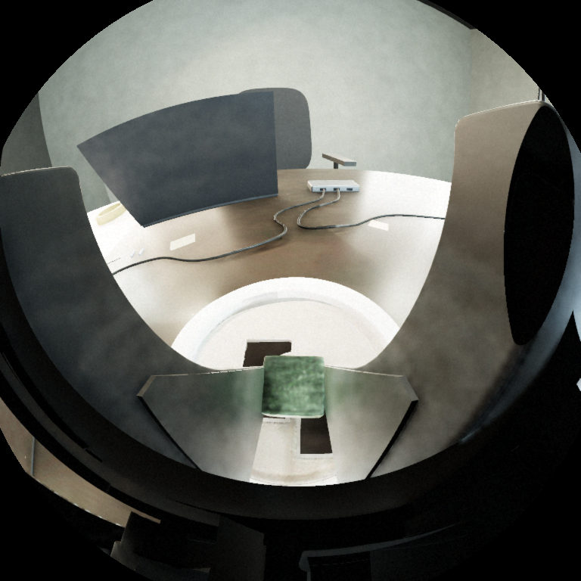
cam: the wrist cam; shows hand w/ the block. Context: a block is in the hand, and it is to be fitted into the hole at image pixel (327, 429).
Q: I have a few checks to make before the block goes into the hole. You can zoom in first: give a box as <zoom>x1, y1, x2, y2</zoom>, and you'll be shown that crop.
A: <zoom>180, 290, 400, 510</zoom>
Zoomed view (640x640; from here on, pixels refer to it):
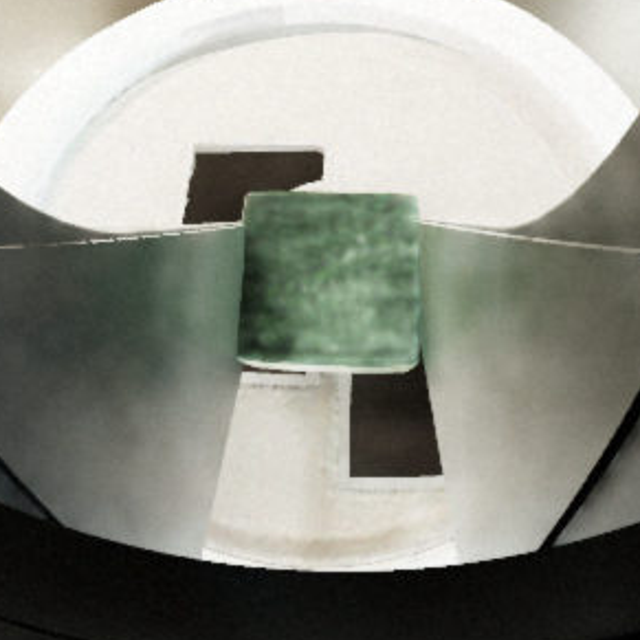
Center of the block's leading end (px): (334, 301)
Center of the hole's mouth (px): (429, 407)
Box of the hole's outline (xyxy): [336, 323, 526, 492]
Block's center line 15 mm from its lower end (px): (331, 290)
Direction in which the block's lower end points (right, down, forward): [0.06, 0.57, 0.82]
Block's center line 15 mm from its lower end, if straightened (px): (333, 275)
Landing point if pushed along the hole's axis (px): (335, 315)

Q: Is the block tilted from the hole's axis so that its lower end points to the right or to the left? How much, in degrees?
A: Right, 2 degrees

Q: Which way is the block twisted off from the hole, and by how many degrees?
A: Clockwise, 3°

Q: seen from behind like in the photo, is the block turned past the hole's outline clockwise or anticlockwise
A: clockwise

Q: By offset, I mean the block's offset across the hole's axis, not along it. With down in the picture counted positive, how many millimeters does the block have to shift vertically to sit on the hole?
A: 21.4 mm

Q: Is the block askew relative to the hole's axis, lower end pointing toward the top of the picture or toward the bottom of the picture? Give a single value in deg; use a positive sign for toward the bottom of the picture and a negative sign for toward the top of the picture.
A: -11

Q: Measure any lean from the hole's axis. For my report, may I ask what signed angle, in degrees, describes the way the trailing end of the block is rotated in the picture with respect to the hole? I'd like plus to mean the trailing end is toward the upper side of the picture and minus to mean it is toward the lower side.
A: -11°
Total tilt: 11 degrees
